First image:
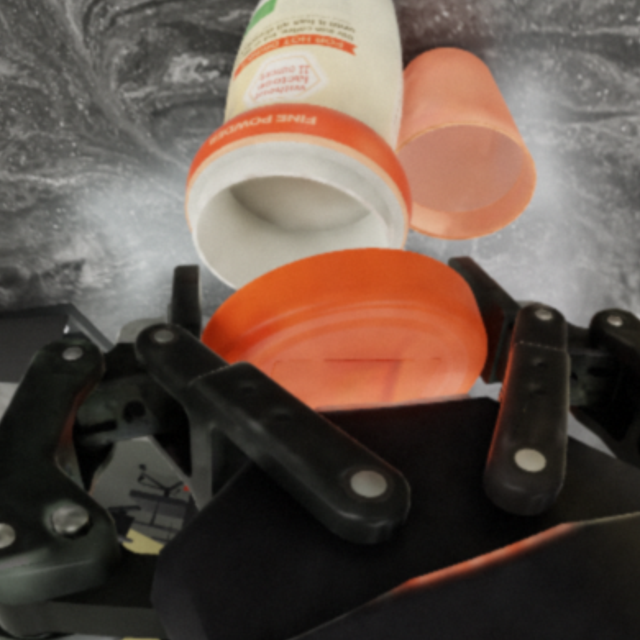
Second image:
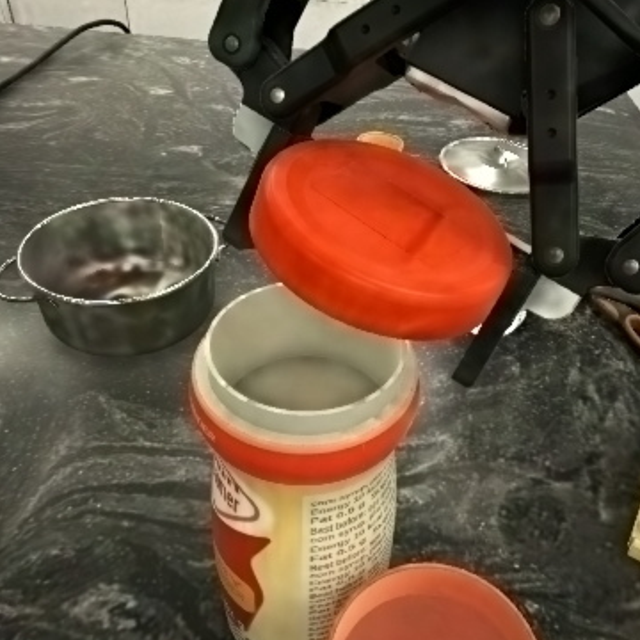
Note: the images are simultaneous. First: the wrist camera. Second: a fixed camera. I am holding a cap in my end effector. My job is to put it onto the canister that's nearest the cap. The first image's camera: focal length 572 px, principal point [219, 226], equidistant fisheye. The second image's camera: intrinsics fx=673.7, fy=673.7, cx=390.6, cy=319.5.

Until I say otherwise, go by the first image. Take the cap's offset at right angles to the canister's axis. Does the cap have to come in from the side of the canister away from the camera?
No
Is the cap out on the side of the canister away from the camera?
No
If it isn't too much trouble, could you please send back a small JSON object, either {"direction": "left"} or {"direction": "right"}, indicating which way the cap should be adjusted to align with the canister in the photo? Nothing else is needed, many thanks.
{"direction": "left"}
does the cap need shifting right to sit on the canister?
no
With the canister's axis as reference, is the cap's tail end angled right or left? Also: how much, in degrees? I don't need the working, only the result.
right, 14°
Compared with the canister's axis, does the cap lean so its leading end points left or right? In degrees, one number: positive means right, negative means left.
-14
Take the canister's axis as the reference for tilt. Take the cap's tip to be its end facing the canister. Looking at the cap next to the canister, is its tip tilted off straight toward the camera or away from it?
Its tip is tilted off away from the camera.
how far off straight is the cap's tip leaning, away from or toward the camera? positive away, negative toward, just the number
+5°
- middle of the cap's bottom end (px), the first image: [340, 347]
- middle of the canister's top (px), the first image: [290, 248]
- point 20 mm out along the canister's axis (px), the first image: [281, 299]
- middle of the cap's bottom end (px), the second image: [378, 247]
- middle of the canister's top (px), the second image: [307, 340]
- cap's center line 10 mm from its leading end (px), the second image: [390, 219]
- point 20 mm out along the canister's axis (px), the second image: [308, 290]
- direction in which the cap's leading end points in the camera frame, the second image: [-0.34, 0.71, 0.62]
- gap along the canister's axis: 37.9 mm
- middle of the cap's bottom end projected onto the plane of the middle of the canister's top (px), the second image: [368, 346]
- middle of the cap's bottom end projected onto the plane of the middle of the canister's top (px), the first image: [351, 241]
